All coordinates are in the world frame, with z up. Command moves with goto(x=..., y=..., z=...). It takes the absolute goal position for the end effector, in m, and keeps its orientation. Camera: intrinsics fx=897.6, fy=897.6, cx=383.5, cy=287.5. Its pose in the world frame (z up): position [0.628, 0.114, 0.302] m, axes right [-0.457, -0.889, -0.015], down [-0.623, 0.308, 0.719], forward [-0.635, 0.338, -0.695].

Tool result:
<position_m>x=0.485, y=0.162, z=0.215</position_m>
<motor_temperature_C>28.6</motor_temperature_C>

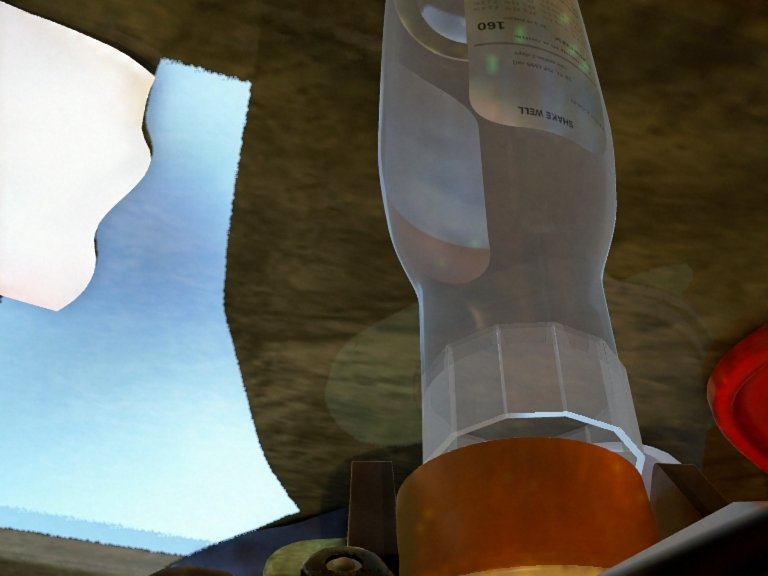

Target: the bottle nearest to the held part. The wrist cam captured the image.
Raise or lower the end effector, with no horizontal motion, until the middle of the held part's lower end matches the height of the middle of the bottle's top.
goto(x=0.485, y=0.162, z=0.211)

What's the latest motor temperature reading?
28.6 C
